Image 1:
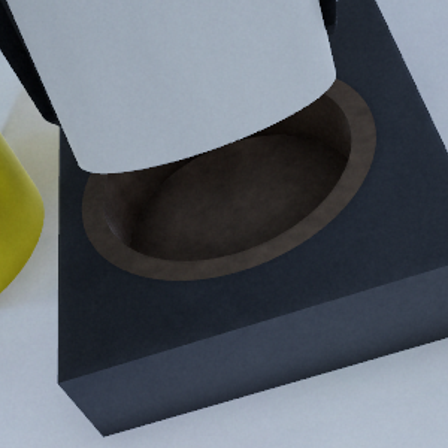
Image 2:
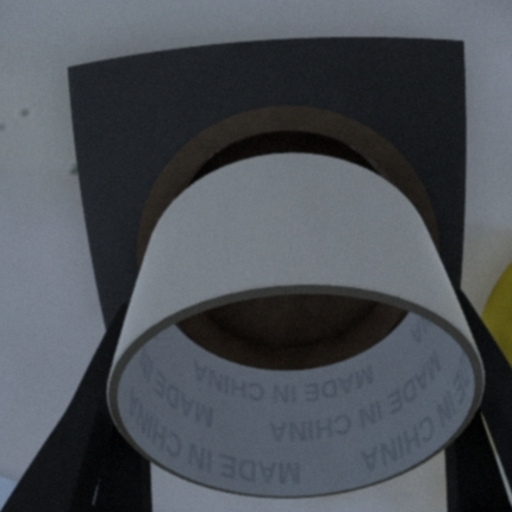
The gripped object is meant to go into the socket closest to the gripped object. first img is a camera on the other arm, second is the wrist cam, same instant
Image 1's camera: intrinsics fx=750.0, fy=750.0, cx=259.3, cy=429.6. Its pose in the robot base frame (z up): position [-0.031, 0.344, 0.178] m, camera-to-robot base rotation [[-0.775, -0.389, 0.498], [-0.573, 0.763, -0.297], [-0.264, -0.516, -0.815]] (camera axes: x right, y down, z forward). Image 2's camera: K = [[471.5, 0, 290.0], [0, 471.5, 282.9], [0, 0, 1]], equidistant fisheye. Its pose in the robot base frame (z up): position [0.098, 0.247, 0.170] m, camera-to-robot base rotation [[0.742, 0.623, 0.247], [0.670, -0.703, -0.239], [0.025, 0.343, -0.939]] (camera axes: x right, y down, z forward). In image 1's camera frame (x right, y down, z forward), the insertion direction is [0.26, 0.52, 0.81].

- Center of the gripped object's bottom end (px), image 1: [204, 116]
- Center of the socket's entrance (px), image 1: [222, 164]
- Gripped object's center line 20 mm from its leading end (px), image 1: [181, 45]
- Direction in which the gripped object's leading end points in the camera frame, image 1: [0.29, 0.78, 0.56]
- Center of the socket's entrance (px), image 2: [288, 264]
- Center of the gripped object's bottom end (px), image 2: [290, 285]
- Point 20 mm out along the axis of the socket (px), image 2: [290, 286]
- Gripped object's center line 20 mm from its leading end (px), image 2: [293, 338]
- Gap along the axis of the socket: 17.2 mm
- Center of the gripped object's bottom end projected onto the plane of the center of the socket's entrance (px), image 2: [289, 266]
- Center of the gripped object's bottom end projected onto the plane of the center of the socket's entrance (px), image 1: [222, 162]
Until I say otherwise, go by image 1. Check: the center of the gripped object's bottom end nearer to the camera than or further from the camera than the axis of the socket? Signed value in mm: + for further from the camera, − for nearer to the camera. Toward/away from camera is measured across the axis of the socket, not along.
0.6
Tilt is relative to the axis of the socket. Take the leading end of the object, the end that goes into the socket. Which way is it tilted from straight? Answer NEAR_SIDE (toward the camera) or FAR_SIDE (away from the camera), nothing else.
NEAR_SIDE
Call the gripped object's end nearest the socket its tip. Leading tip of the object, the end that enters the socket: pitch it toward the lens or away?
Away
